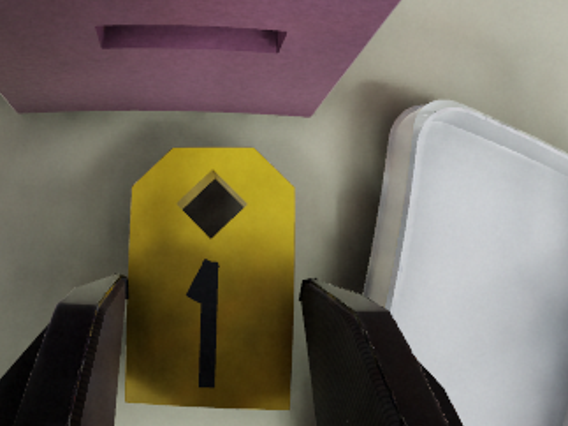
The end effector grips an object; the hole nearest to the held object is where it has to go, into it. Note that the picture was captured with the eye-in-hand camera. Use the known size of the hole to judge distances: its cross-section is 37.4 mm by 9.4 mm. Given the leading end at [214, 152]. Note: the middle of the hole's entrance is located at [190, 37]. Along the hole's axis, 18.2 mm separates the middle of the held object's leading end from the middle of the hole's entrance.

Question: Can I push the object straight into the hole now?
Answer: Not yet. Roll the object 9 degrees clockwise, as seen from its back end. Shift the object 5 mm left and 20 mm towards the camera. Then push it straight in.
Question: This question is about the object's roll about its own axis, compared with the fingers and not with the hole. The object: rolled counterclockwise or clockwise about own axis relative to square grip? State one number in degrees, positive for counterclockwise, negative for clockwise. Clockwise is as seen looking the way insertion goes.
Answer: 9
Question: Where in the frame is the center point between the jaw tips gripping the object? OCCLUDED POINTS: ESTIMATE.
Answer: [209, 296]
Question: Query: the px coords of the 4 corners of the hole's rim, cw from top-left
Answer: [94, 25], [287, 31], [278, 53], [101, 48]
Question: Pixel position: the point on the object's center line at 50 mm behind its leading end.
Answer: [208, 373]
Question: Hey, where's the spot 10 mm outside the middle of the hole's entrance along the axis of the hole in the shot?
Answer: [190, 81]
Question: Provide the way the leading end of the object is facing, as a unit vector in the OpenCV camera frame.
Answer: [0.03, -1.00, 0.07]
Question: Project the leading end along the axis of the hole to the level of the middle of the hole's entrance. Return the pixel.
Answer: [214, 80]
